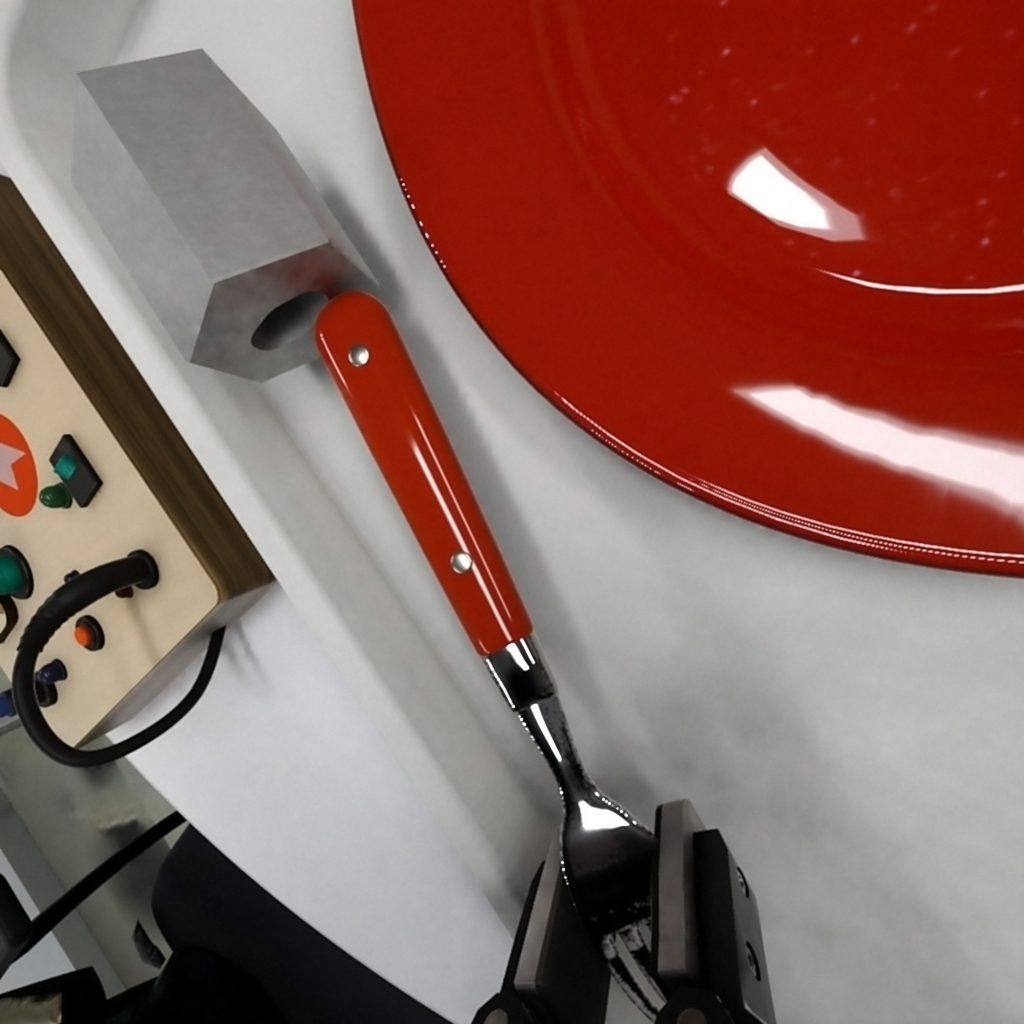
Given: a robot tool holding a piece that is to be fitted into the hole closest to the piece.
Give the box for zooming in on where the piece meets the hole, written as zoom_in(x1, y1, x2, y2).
zoom_in(210, 210, 600, 600)
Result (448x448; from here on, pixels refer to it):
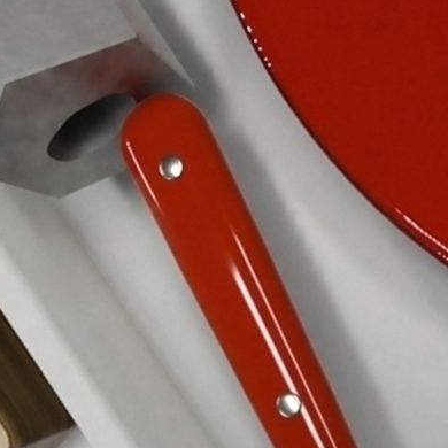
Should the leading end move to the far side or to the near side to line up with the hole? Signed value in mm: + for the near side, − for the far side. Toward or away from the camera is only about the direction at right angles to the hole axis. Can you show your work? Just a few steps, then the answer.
Leading end at (147, 101), hole at (92, 128)
Gap along the axis ≈ 0.4 mm
Pushed straight in, it lands at (146, 100)
Its miss has a component of 2.1 px to the far side
Scale that way ≈ 3.01 px/mm
Offset = 2.1 / 3.01 = 0.7 mm
Answer: +0.7
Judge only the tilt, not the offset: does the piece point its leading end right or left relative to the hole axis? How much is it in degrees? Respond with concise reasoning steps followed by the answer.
Leading end at (147, 101)
50 mm back along its center line: (255, 324)
If it were straight, that would be at (283, 308)
The difference has a component of 32.7 px left
At about 5.09 px/mm, that's 32.7 / 5.09 = 6.4 mm
Its rear end leans asin(6.4 / 50) = 7° that way, so its leading end points right
Answer: 7 deg right
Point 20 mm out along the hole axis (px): (147, 212)
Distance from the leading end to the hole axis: 12.0 mm
